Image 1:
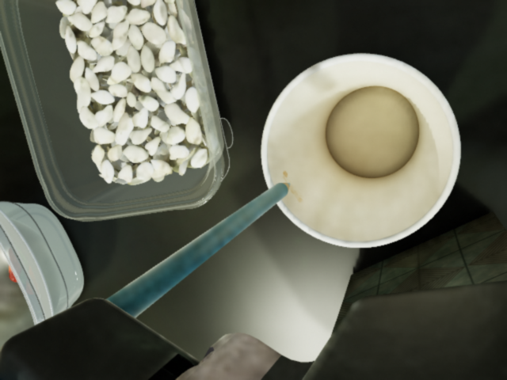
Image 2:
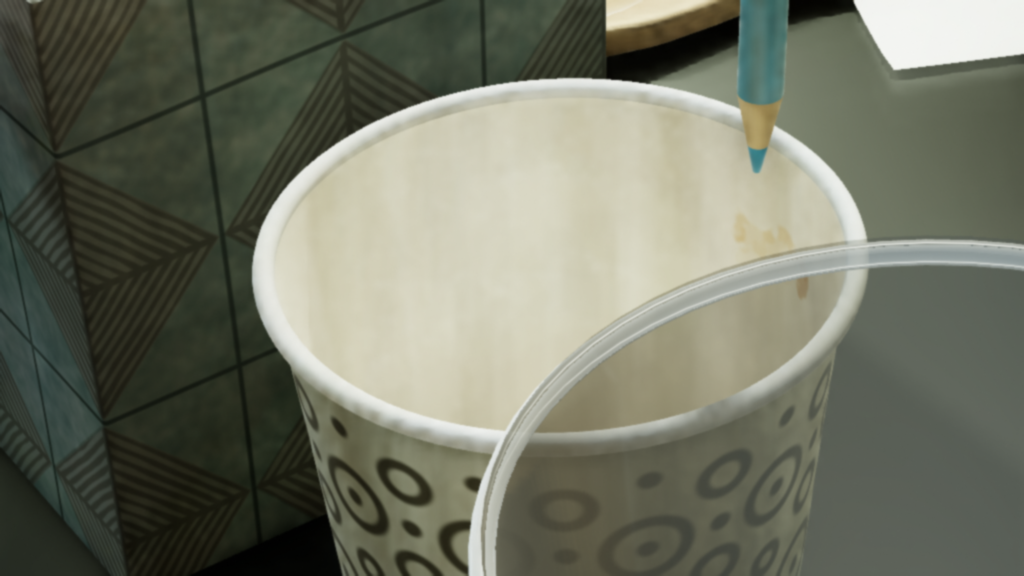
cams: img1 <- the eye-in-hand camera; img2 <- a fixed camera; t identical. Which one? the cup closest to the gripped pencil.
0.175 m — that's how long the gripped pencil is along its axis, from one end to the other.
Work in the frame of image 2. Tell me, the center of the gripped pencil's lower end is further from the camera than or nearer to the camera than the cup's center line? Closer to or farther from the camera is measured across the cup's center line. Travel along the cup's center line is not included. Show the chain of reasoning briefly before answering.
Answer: Leading end at (756, 172), cup at (559, 244)
Gap along the axis ≈ 0.8 mm
Pushed straight in, it lands at (756, 176)
Its miss has a component of 66.2 px further from the camera
Scale that way ≈ 3.98 px/mm
Offset = 66.2 / 3.98 = 16.6 mm
Answer: further
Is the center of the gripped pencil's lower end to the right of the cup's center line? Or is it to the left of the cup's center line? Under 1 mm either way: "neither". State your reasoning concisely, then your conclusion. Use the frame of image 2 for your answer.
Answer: Leading end at (756, 172), cup at (559, 244)
Gap along the axis ≈ 0.8 mm
Pushed straight in, it lands at (756, 176)
Its miss has a component of 197.4 px to the right
Scale that way ≈ 6.8 px/mm
Offset = 197.4 / 6.8 = 29.0 mm
Answer: right
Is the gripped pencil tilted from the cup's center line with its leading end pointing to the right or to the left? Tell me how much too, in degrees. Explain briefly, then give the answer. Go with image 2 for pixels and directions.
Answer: Leading end at (756, 172)
20 mm back along its center line: (761, 59)
If it were straight, that would be at (758, 59)
The difference has a component of 3.5 px to the right
At about 6.92 px/mm, that's 3.5 / 6.92 = 0.5 mm
Its tail end leans asin(0.5 / 20) = 1° that way, so its leading end points to the left
Answer: 1 deg left
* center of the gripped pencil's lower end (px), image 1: (289, 183)
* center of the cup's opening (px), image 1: (353, 155)
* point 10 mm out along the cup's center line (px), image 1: (351, 158)
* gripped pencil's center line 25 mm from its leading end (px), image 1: (273, 195)
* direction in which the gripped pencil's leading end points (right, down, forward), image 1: [0.34, -0.21, 0.92]
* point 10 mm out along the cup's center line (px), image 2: (557, 188)
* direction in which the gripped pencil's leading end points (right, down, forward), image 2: [0.01, 0.80, 0.60]
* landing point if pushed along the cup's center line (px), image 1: (289, 183)
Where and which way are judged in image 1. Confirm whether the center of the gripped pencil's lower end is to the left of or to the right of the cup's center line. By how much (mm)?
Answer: 29.8 mm left
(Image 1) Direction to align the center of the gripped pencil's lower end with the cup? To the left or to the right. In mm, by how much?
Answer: 29.8 mm right
